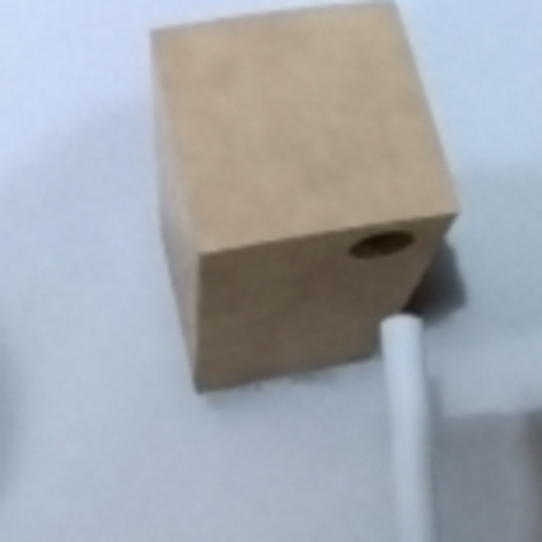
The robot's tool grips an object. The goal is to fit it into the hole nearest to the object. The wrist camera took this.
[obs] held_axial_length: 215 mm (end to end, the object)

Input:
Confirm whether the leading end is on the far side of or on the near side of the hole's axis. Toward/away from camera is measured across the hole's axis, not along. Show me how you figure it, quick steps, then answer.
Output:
Leading end at [401, 323], hole at [381, 245]
Gap along the axis ≈ 13.4 mm
Pushed straight in, it lands at [383, 257]
Its miss has a component of 12.1 px to the far side
Scale that way ≈ 1.88 px/mm
Offset = 12.1 / 1.88 = 6.4 mm
Answer: far side
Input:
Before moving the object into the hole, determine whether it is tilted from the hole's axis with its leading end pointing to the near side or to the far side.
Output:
far side
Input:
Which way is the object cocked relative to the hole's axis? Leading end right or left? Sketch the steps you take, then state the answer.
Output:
Leading end at [401, 323]
30 mm back along its center line: [412, 483]
If it were straight, that would be at [442, 481]
The difference has a component of 29.0 px left
At about 5.69 px/mm, that's 29.0 / 5.69 = 5.1 mm
Its back end leans asin(5.1 / 30) = 10° that way, so its leading end points right
Answer: right
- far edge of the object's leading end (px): [403, 330]
